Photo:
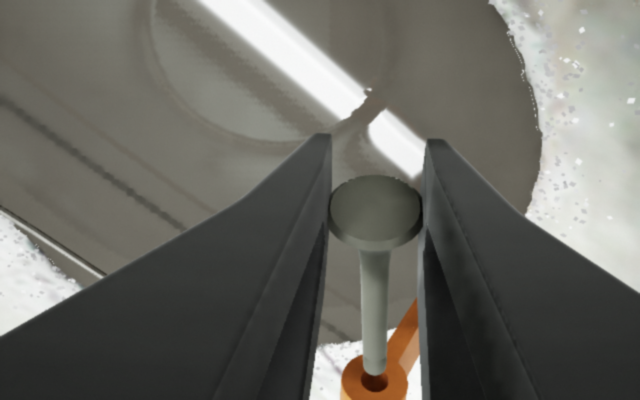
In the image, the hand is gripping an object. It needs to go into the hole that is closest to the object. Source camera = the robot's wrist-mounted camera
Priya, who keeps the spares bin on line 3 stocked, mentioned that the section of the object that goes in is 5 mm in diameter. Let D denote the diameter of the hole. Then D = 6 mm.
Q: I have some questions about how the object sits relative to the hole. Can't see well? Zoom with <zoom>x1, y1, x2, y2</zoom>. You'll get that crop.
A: <zoom>280, 230, 450, 400</zoom>
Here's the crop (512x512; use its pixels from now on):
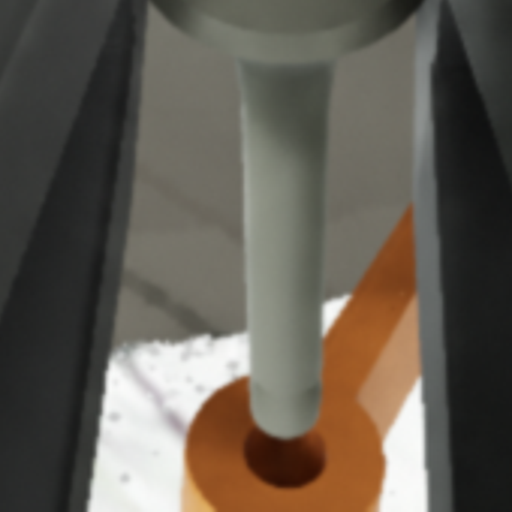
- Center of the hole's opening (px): (285, 452)
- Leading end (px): (285, 407)
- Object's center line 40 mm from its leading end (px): (286, 47)
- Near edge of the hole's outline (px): (280, 488)
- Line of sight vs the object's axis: 29°
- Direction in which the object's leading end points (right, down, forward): [0.06, 0.67, 0.74]
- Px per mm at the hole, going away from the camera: 11.8
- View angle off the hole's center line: 35°
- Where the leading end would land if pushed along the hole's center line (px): (279, 457)
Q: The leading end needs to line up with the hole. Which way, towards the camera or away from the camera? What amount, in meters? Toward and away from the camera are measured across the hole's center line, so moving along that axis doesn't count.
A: Away, 0.0005 m
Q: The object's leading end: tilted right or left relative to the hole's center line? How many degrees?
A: Right, 3°
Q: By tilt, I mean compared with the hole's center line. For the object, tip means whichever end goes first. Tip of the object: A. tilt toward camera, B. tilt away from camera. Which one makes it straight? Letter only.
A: A
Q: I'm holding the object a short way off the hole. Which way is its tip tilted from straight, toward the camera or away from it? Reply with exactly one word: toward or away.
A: away
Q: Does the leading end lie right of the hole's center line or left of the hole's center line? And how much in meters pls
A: Left, 0.0004 m
